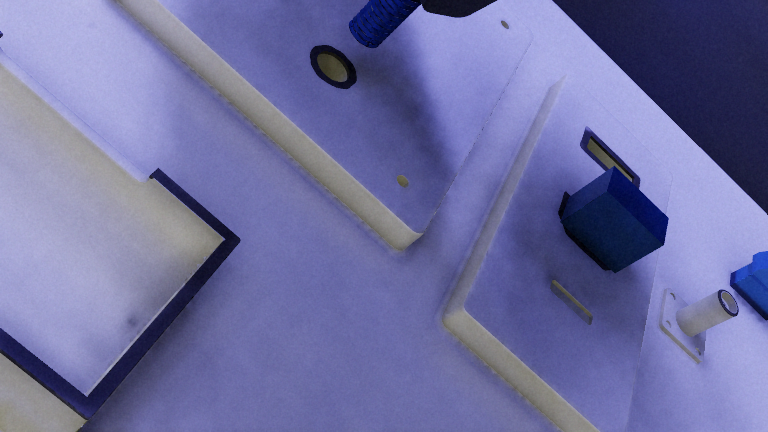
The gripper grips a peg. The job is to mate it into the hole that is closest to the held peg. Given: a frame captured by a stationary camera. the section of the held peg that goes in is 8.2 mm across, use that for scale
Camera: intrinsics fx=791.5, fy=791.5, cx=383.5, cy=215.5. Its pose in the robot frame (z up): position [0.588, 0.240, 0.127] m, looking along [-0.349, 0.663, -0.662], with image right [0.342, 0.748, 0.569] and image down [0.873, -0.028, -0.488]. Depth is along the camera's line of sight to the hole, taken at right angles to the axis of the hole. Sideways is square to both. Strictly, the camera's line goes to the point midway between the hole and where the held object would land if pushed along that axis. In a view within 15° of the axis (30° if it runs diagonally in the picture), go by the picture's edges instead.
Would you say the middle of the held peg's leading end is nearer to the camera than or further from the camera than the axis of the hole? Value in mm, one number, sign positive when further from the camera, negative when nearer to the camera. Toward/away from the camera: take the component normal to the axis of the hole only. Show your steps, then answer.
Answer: Leading end at (363, 33), hole at (333, 66)
Gap along the axis ≈ 13.4 mm
Pushed straight in, it lands at (332, 70)
Its miss has a component of 4.2 px nearer to the camera
Scale that way ≈ 2.58 px/mm
Offset = 4.2 / 2.58 = 1.6 mm
Final answer: -1.6
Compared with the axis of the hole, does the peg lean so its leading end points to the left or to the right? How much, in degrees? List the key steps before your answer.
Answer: Leading end at (363, 33)
10 mm back along its center line: (392, 5)
If it were straight, that would be at (389, 3)
The difference has a component of 2.8 px to the right
At about 4.77 px/mm, that's 2.8 / 4.77 = 0.6 mm
Its upper end leans asin(0.6 / 10) = 3° that way, so its leading end points to the left
Final answer: 3 degrees left
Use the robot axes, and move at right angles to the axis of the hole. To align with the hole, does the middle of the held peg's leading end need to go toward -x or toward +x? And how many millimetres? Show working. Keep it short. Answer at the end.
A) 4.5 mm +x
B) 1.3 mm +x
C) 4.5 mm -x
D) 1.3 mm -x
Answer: Move to the right ≈ -0.4 mm, along [0.76, 0.65, 0.00]
Move further from the camera ≈ 1.6 mm, along [-0.65, 0.76, 0.00]
x: -0.4 × 0.76 + 1.6 × -0.65 = -1.3 mm
Final answer: D
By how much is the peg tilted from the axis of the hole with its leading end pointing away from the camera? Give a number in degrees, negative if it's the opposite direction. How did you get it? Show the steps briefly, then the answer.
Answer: Leading end at (363, 33)
10 mm back along its center line: (392, 5)
If it were straight, that would be at (389, 3)
The difference has a component of 0.8 px further from the camera
At about 2.44 px/mm, that's 0.8 / 2.44 = 0.3 mm
Its upper end leans asin(0.3 / 10) = 2° that way, so its leading end points nearer to the camera
Final answer: -2
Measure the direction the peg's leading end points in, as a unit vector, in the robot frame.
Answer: [-0.02, -0.06, -1.00]
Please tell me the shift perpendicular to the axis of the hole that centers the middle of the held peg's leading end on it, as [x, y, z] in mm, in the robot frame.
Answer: [-1.4, 1.0, 0.0]
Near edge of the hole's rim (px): (325, 75)
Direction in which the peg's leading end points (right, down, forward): [-0.62, 0.47, 0.63]
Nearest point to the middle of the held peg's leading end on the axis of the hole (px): (365, 29)
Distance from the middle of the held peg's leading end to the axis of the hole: 1.7 mm
